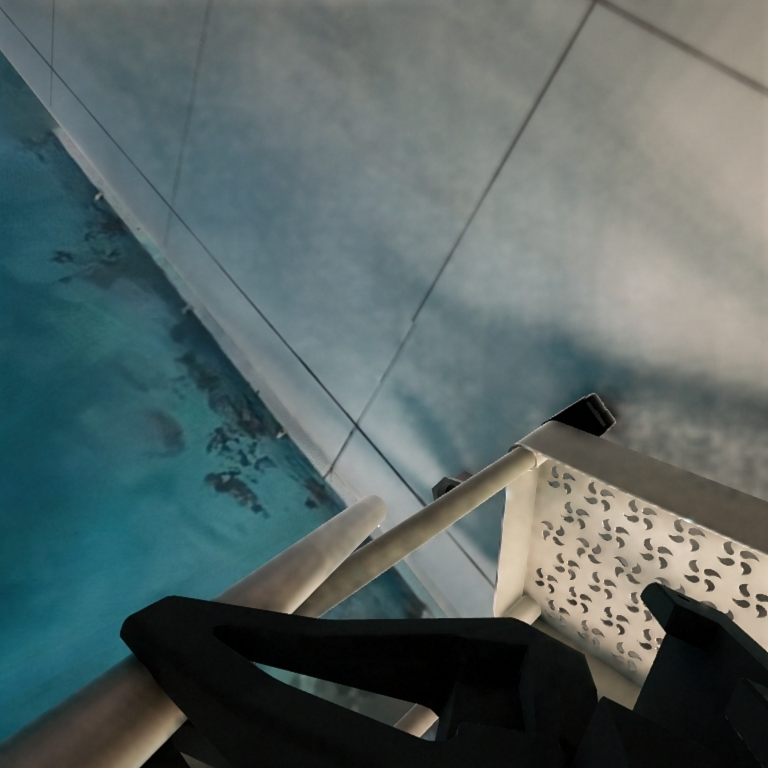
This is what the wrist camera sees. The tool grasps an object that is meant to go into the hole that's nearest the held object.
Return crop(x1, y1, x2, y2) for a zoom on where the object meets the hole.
crop(260, 380, 480, 600)
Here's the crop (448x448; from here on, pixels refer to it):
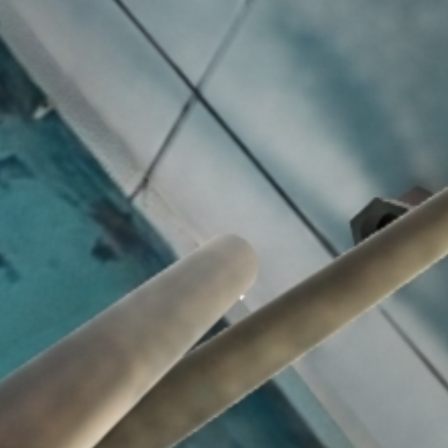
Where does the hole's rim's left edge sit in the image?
(360, 232)
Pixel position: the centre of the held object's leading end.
(228, 264)
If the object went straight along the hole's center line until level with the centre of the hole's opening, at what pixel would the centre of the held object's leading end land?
(359, 249)
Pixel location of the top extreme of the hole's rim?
(381, 210)
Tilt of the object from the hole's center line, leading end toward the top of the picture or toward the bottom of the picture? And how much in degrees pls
up, 8°
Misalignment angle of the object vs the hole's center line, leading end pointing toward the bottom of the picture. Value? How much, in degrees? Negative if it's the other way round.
-8
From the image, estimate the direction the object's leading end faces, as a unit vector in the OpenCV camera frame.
[0.20, 0.05, 0.98]
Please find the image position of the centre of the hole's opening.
(382, 232)
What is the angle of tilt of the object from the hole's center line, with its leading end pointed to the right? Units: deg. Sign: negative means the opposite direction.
-6
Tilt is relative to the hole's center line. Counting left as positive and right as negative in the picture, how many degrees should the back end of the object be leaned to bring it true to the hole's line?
6°
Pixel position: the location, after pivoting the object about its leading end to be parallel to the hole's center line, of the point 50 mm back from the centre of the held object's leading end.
(152, 273)
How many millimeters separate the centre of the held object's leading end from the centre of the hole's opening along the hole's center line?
Can't tell exactly from nearly end-on: roughly 136 to 180 mm. A side view would help.
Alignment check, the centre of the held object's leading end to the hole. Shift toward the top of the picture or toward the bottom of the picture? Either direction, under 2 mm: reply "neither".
up
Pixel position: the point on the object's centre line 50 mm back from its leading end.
(175, 308)
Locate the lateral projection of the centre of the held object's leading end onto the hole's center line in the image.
(263, 238)
